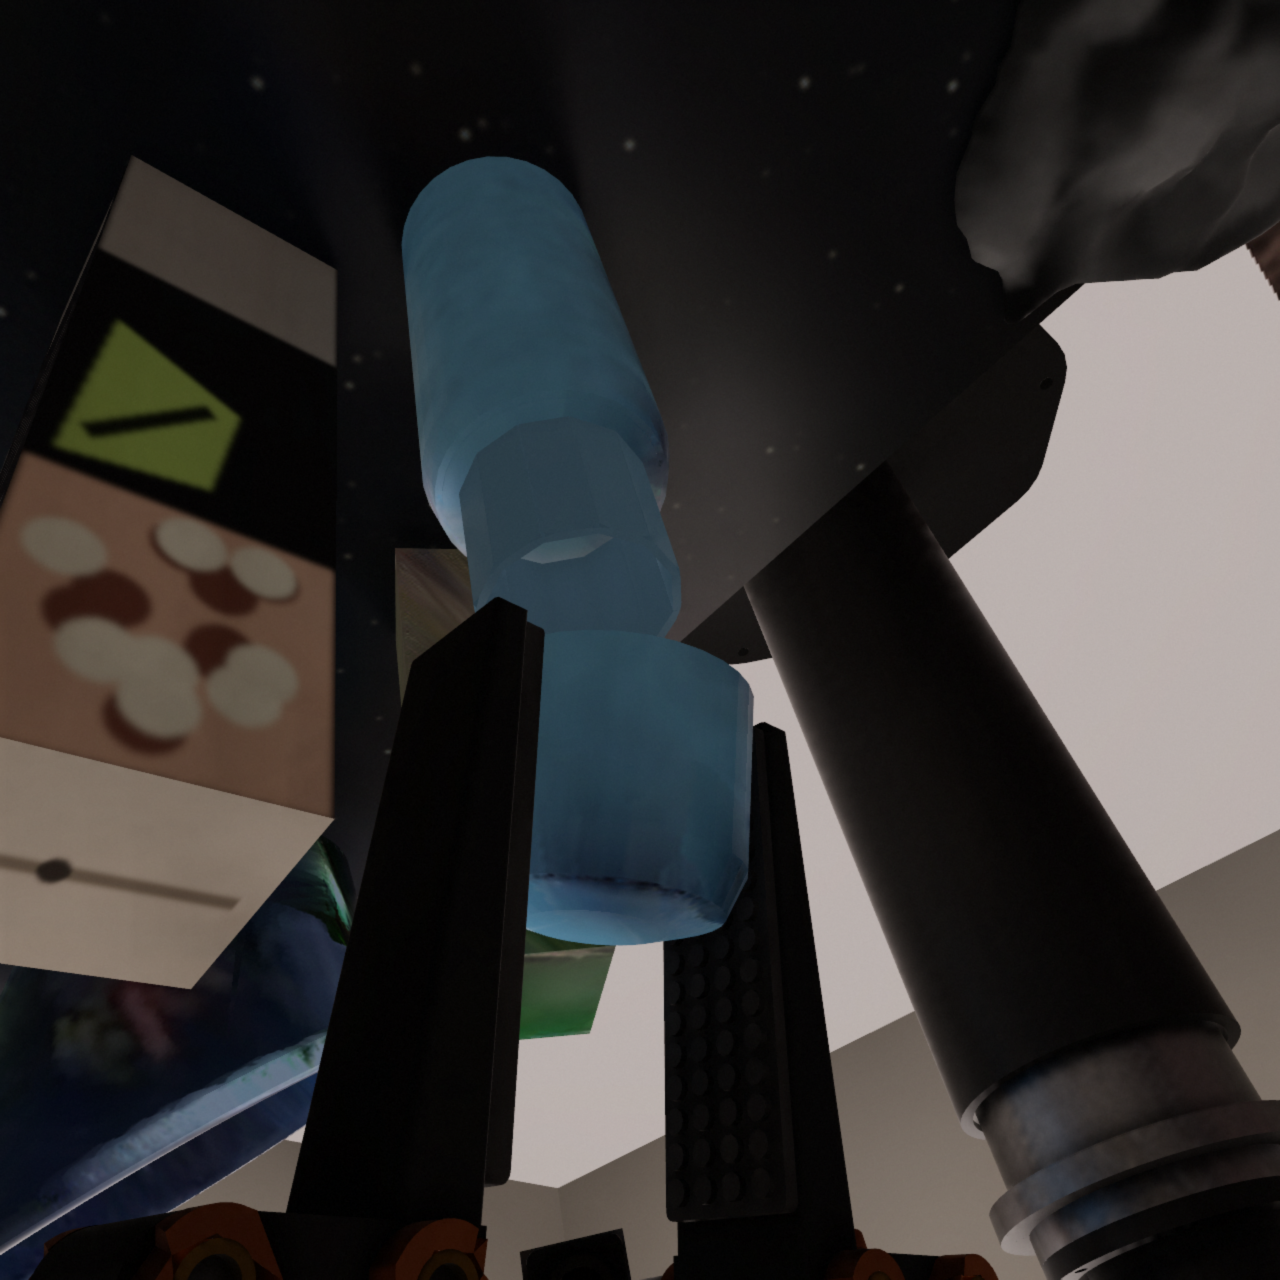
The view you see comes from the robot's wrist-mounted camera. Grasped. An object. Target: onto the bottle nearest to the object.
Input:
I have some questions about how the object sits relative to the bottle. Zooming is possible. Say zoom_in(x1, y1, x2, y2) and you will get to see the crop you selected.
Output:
zoom_in(360, 520, 950, 1110)
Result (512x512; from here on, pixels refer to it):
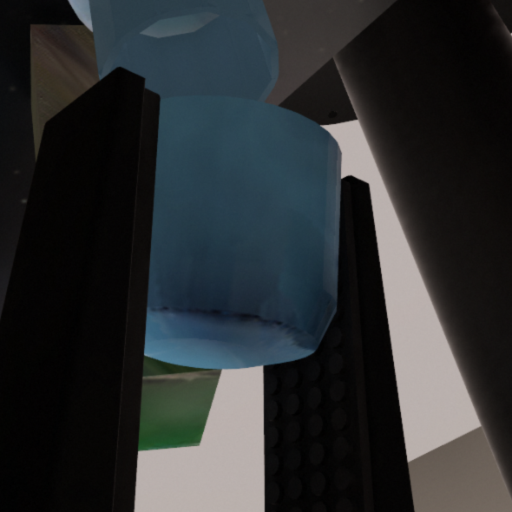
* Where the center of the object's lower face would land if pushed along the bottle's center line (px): [202, 70]
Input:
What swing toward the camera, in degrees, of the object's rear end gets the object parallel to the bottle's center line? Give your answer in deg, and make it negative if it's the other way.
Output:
14
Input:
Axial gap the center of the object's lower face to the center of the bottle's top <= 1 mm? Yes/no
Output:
No
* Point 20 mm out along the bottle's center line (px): [211, 161]
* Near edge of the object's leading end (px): [199, 95]
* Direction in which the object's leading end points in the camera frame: [0.07, -0.87, 0.48]
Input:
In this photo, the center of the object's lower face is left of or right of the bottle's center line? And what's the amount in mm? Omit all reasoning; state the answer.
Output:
2 mm right
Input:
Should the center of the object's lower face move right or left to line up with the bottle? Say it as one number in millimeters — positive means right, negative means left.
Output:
-2
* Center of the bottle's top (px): [191, 78]
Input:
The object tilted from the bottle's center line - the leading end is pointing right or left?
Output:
Right
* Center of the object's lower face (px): [222, 153]
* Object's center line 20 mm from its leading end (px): [211, 272]
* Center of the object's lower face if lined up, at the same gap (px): [211, 161]
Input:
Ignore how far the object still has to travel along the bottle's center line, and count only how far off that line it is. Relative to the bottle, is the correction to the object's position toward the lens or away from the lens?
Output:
Away from the lens
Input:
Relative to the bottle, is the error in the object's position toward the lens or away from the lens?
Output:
Toward the lens
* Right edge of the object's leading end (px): [342, 157]
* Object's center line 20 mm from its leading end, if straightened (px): [247, 253]
